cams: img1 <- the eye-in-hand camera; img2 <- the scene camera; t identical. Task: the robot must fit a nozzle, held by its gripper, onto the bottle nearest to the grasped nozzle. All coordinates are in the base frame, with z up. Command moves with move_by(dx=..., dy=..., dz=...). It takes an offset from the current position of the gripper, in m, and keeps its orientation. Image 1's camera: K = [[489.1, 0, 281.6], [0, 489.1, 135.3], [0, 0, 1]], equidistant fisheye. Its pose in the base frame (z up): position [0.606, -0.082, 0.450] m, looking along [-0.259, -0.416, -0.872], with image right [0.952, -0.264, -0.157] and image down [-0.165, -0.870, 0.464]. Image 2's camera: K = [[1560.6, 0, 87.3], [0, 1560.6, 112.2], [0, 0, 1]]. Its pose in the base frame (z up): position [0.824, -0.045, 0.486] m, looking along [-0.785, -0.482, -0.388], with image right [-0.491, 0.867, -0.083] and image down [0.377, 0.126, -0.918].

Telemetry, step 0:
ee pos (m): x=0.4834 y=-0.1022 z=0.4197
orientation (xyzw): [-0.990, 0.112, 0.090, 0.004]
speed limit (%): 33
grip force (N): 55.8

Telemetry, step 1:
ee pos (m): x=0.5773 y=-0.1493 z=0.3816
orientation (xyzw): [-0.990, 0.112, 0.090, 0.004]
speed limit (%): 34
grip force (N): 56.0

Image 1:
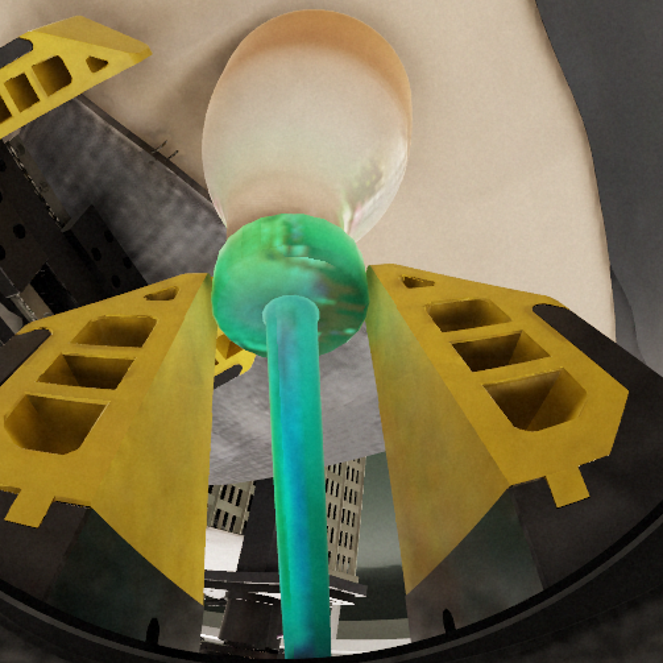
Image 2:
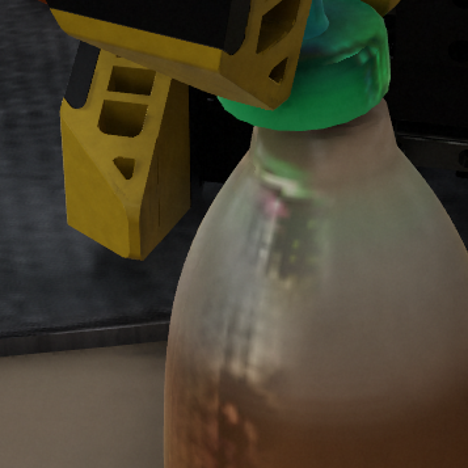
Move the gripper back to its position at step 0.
move_by(dx=-0.0939, dy=0.0471, dz=0.0381)
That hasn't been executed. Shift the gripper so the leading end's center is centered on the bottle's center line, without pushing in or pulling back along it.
move_by(dx=-0.0026, dy=0.0026, dz=0.0000)
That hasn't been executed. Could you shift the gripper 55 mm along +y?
move_by(dx=0.0000, dy=0.0550, dz=0.0000)
